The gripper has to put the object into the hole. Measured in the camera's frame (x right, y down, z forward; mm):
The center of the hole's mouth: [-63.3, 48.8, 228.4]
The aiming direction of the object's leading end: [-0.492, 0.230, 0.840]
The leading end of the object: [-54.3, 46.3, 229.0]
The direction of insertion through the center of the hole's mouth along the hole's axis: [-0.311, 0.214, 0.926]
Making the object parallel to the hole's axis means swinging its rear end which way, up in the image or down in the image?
Down
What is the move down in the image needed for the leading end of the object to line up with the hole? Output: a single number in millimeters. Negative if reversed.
+2.6
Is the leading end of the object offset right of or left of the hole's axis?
Right
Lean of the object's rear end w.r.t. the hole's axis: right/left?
Right
